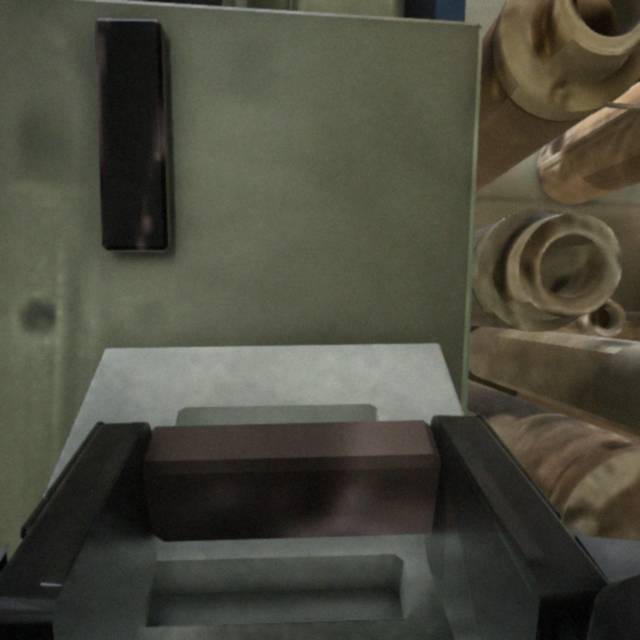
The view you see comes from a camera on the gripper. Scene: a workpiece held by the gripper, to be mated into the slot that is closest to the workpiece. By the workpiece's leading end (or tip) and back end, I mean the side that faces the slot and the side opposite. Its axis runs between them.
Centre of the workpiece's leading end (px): (296, 518)
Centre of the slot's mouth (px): (274, 588)
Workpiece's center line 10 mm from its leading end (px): (294, 464)
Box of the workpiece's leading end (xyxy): [152, 491, 437, 548]
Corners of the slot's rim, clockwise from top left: (144, 561), (402, 553), (414, 618), (130, 627)
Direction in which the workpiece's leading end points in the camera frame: [0.00, 0.87, 0.50]
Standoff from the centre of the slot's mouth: 14 mm
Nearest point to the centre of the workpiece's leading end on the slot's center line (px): (271, 528)
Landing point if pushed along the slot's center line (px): (296, 578)
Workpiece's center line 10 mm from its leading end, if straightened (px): (295, 467)
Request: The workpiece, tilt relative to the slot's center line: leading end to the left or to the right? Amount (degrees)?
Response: 0 deg
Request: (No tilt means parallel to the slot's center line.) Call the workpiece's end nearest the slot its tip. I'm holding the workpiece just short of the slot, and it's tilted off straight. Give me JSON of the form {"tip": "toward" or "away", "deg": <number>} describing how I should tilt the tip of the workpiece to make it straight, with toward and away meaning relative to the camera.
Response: {"tip": "away", "deg": 3}
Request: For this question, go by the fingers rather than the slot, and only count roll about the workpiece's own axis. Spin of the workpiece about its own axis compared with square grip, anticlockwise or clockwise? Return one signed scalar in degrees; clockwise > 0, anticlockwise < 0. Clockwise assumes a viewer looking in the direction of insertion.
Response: 0
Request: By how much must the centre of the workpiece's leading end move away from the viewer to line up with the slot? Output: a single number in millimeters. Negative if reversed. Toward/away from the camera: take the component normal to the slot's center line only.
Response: -2
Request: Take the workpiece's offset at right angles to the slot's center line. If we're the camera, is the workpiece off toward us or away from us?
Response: away from us
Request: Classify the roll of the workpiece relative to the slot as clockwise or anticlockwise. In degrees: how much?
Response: 0 deg
